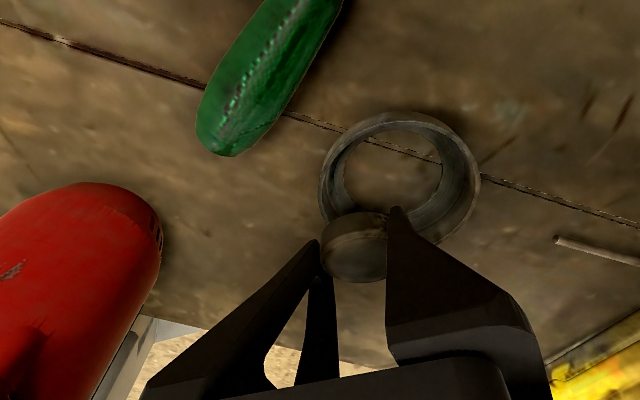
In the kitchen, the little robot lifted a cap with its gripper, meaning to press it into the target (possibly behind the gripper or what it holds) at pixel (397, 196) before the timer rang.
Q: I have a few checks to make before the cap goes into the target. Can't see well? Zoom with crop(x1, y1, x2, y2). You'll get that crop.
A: crop(180, 0, 560, 380)
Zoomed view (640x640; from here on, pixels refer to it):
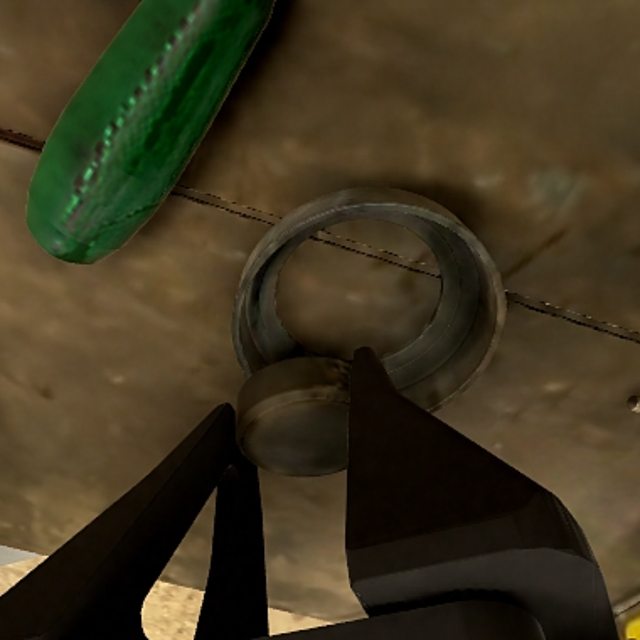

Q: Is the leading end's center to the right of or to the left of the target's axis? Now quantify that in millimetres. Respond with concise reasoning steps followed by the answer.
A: Leading end at (305, 401), target at (366, 331)
Gap along the axis ≈ 12.8 mm
Pushed straight in, it lands at (302, 367)
Its miss has a component of 68.1 px to the left
Scale that way ≈ 4.25 px/mm
Offset = 68.1 / 4.25 = 16.0 mm
So: left, 16.0 mm

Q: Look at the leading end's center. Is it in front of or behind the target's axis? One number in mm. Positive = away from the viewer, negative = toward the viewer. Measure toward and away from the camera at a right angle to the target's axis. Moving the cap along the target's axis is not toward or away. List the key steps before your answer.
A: Leading end at (305, 401), target at (366, 331)
Gap along the axis ≈ 12.8 mm
Pushed straight in, it lands at (302, 367)
Its miss has a component of 26.9 px away from the viewer
Scale that way ≈ 3.44 px/mm
Offset = 26.9 / 3.44 = 7.8 mm
So: 7.8

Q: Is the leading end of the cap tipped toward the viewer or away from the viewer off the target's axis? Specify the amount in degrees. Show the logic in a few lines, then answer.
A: If it were straight, the cap would be seen about 39° from end-on
It's seen about 53° from end-on
Its rear end leans 53 - 39 = 14° away from the viewer, so its leading end points toward the viewer
So: toward, 14°
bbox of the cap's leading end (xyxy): [235, 354, 375, 441]
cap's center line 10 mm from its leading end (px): (309, 438)
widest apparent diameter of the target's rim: 260 px
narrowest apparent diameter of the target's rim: 212 px
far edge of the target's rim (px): (377, 426)
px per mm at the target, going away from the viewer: 3.6
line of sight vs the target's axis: 34°
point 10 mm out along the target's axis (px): (372, 356)
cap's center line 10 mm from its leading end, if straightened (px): (307, 431)
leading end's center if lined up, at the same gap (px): (373, 363)
